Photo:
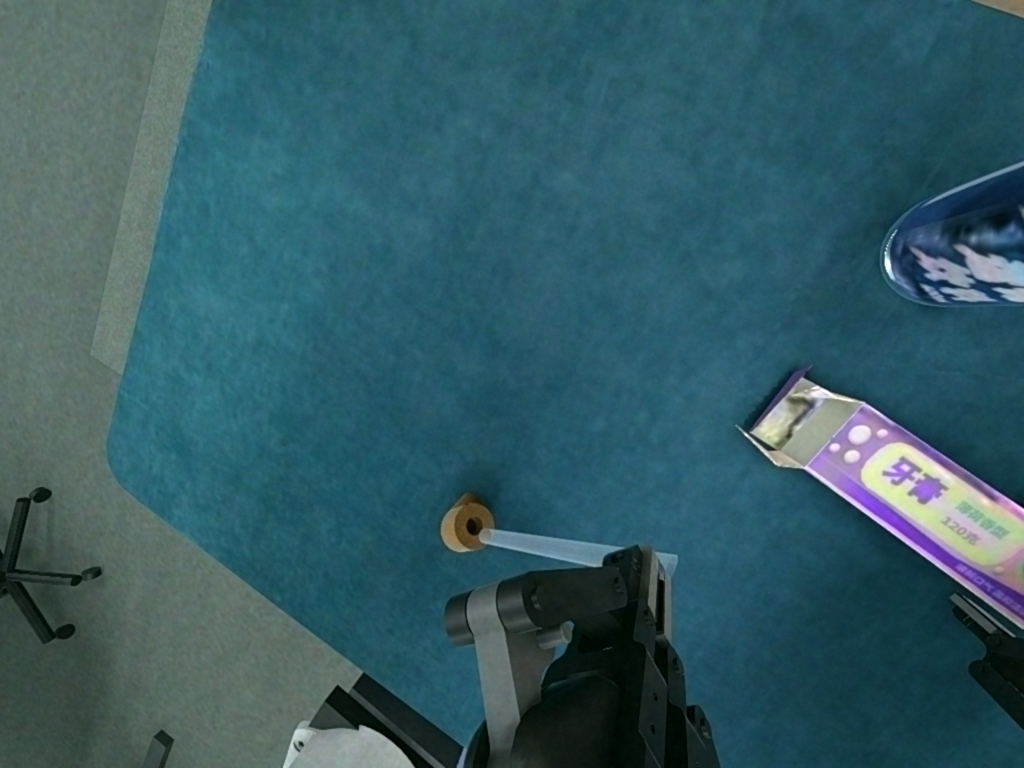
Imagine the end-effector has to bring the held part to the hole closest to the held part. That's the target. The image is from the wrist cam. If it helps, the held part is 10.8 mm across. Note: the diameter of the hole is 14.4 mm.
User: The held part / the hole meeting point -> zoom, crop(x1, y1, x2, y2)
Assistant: crop(450, 480, 550, 580)
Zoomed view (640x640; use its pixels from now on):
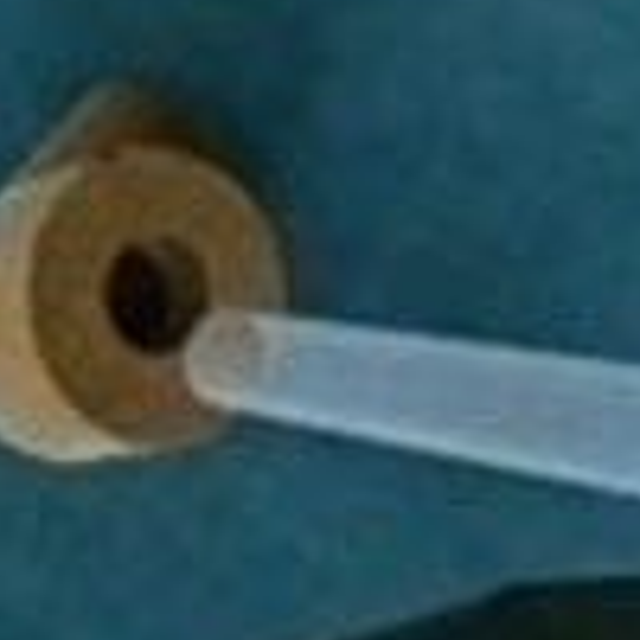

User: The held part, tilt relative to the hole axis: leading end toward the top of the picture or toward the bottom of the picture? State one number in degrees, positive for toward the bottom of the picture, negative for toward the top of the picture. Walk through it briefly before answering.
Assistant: Leading end at [225, 357]
50 mm back along its center line: [426, 392]
If it were straight, that would be at [439, 318]
The difference has a component of 69.7 px toward the bottom of the picture
At about 10.13 px/mm, that's 69.7 / 10.13 = 6.9 mm
Its back end leans asin(6.9 / 50) = 8° that way, so its leading end points toward the top of the picture
So: -8

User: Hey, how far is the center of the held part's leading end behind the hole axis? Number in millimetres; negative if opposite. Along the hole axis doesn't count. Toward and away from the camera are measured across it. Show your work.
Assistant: Leading end at [225, 357], hole at [158, 293]
Gap along the axis ≈ 10.1 mm
Pushed straight in, it lands at [188, 363]
Its miss has a component of 19.3 px away from the viewer
Scale that way ≈ 7.4 px/mm
Offset = 19.3 / 7.4 = 2.6 mm
So: 2.6

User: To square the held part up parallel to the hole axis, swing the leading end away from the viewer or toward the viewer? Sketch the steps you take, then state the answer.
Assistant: Leading end at [225, 357]
50 mm back along its center line: [426, 392]
If it were straight, that would be at [439, 318]
The difference has a component of 23.2 px toward the viewer
At about 8.22 px/mm, that's 23.2 / 8.22 = 2.8 mm
Its back end leans asin(2.8 / 50) = 3° that way, so its leading end points away from the viewer
So: Toward

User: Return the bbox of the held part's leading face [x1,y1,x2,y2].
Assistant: [184, 309, 266, 405]

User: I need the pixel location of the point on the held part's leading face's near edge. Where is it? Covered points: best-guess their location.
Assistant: [184, 365]

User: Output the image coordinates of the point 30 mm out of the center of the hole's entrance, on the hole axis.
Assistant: [270, 267]

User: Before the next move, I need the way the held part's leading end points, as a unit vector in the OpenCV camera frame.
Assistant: [-0.47, 0.23, 0.85]

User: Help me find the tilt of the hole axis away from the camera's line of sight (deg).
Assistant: 26°

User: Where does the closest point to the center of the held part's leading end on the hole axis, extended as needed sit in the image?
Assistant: [194, 285]
